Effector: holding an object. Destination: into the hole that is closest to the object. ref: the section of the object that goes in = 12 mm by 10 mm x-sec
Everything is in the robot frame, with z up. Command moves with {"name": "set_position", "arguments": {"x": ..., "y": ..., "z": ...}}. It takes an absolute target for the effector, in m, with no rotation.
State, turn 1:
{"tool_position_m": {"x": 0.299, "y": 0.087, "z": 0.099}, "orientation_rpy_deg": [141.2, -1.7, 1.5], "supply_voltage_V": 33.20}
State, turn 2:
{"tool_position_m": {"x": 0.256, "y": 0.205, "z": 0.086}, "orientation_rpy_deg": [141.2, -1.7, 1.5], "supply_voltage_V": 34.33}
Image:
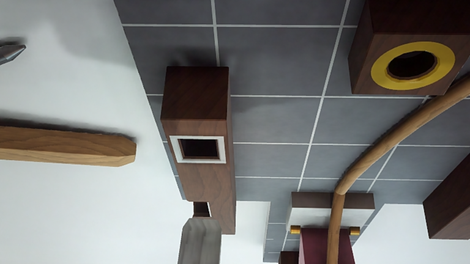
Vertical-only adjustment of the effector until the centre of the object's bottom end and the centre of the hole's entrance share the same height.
{"name": "set_position", "arguments": {"x": 0.256, "y": 0.205, "z": 0.061}}
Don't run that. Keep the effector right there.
{"name": "set_position", "arguments": {"x": 0.256, "y": 0.205, "z": 0.086}}
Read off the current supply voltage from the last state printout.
34.33 V
